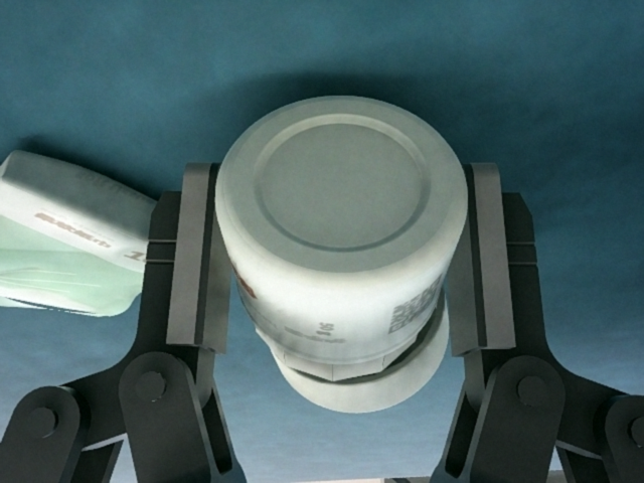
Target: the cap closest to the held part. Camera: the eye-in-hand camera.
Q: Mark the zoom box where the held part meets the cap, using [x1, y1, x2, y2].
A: [160, 93, 550, 483]
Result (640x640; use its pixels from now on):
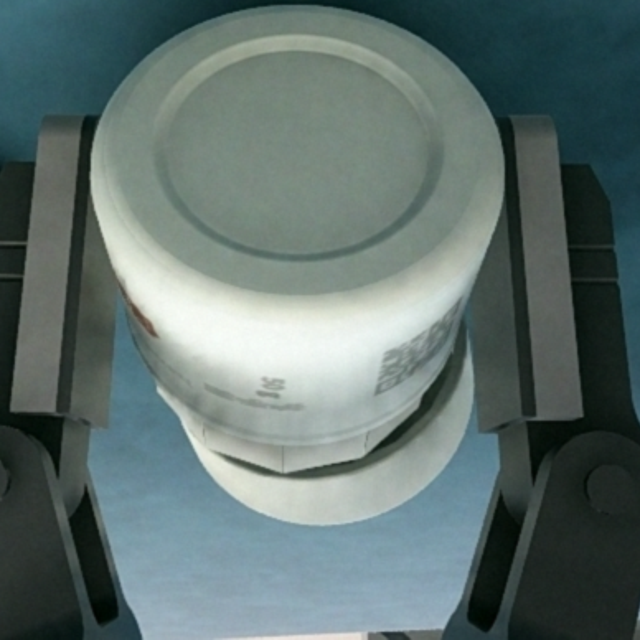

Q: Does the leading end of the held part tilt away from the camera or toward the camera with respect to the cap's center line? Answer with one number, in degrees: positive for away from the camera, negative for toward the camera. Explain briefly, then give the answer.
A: Leading end at (291, 332)
30 mm back along its center line: (294, 229)
If it were straight, that would be at (253, 218)
The difference has a component of 20.1 px toward the camera
At about 5.68 px/mm, that's 20.1 / 5.68 = 3.5 mm
Its tail end leans asin(3.5 / 30) = 7° that way, so its leading end points away from the camera
Answer: 7

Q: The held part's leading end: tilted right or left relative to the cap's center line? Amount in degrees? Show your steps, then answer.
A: Leading end at (291, 332)
30 mm back along its center line: (294, 229)
If it were straight, that would be at (253, 218)
The difference has a component of 35.5 px right
At about 7.4 px/mm, that's 35.5 / 7.4 = 4.8 mm
Its tail end leans asin(4.8 / 30) = 9° that way, so its leading end points left
Answer: left, 9 degrees

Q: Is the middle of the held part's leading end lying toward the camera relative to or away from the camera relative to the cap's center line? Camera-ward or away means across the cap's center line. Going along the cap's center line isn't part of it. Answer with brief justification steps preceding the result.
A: Leading end at (291, 332), cap at (310, 335)
Gap along the axis ≈ 6.4 mm
Pushed straight in, it lands at (297, 351)
Its miss has a component of 12.0 px toward the camera
Scale that way ≈ 5.05 px/mm
Offset = 12.0 / 5.05 = 2.4 mm
Answer: toward

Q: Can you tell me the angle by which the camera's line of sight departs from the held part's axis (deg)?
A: 27 degrees

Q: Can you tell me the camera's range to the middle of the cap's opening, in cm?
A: 15.0 cm

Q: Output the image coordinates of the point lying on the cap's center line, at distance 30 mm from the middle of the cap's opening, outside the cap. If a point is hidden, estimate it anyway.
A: (278, 227)

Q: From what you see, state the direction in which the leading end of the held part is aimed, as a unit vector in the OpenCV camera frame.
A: [0.01, 0.54, 0.84]
